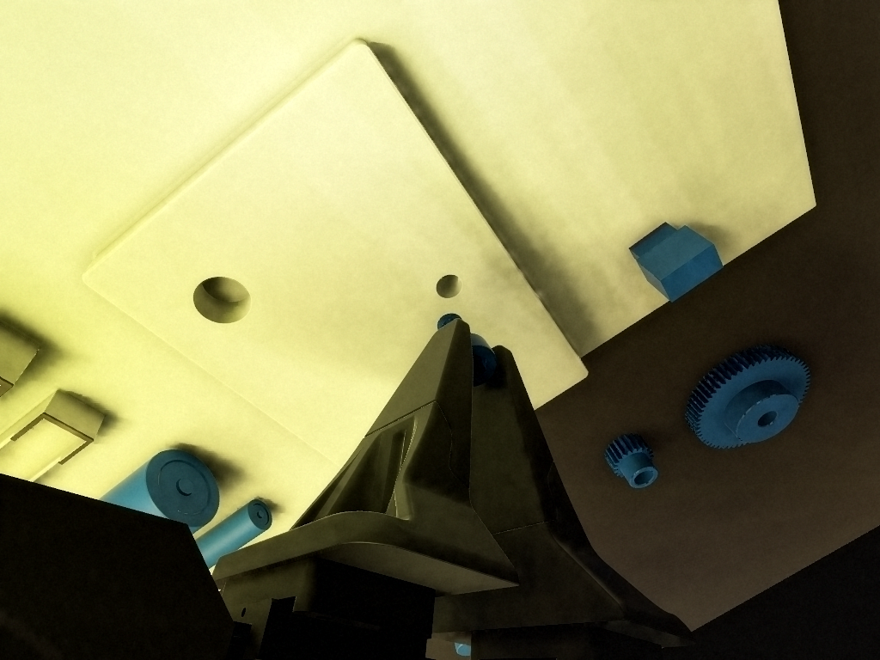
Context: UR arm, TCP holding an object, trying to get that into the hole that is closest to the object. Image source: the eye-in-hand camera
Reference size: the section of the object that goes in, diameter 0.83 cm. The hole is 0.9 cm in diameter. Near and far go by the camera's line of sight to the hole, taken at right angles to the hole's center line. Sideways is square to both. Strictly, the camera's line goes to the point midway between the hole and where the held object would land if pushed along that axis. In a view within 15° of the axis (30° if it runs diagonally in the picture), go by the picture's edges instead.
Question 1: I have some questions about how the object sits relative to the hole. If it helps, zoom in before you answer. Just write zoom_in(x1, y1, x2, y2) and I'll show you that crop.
zoom_in(400, 250, 500, 350)
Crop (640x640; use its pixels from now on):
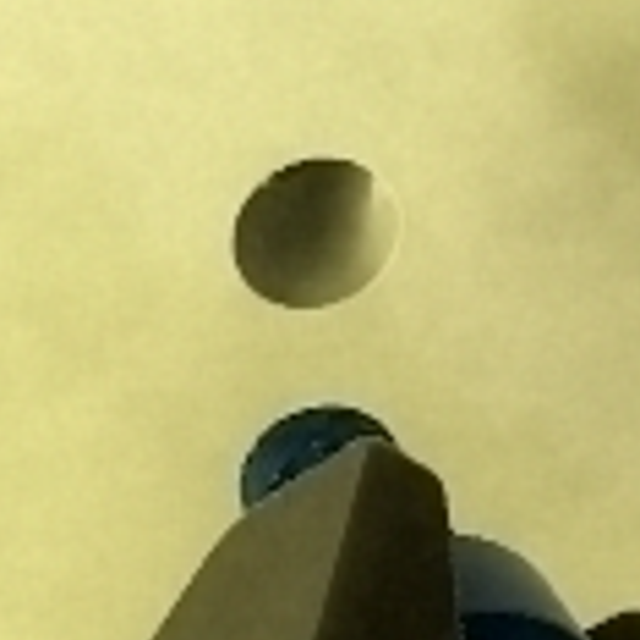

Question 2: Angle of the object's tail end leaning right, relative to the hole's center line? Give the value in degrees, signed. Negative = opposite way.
4

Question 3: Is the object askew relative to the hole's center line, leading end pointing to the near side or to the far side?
far side

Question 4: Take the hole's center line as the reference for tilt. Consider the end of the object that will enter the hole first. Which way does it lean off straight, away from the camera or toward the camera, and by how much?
Away from the camera, 8°

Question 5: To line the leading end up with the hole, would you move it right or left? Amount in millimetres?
4.9 mm right

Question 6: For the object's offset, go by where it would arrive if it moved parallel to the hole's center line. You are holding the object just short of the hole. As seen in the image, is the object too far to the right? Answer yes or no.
No

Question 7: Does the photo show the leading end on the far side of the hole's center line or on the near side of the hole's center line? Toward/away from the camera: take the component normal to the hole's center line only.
far side

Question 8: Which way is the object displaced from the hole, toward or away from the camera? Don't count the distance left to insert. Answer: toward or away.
away
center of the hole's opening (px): (317, 235)
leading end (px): (319, 476)
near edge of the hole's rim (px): (288, 167)
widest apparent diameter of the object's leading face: 169 px
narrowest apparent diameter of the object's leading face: 148 px
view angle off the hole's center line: 32°
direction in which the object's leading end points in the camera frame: [-0.22, -0.41, 0.88]

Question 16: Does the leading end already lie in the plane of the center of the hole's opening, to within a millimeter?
no
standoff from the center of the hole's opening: 17.7 mm
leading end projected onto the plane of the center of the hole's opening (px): (245, 298)
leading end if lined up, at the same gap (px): (397, 409)
